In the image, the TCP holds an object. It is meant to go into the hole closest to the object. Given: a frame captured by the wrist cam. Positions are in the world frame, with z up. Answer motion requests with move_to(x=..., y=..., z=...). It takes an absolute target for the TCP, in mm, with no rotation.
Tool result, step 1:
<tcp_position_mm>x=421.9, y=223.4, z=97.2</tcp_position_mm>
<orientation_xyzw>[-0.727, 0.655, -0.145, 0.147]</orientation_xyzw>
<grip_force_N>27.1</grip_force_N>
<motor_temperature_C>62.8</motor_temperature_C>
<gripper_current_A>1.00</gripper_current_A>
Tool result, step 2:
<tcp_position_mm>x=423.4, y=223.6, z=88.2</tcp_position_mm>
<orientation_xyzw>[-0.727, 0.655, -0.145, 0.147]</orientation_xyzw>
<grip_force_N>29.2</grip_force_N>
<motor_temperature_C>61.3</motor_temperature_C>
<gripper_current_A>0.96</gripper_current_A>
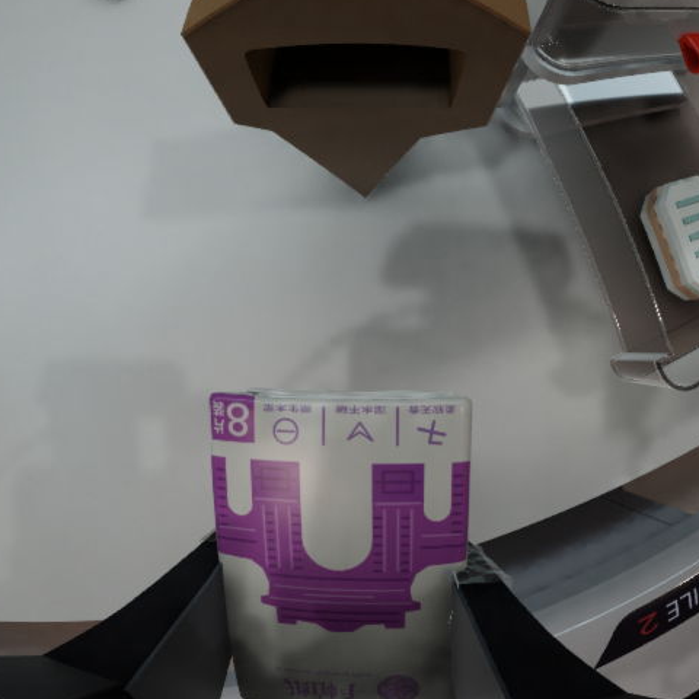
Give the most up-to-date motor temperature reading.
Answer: 61.3 C
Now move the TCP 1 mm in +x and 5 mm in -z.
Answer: move_to(x=424.4, y=223.6, z=83.2)
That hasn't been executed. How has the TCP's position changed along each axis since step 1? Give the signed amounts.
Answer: x=1.5, y=0.2, z=-9.0
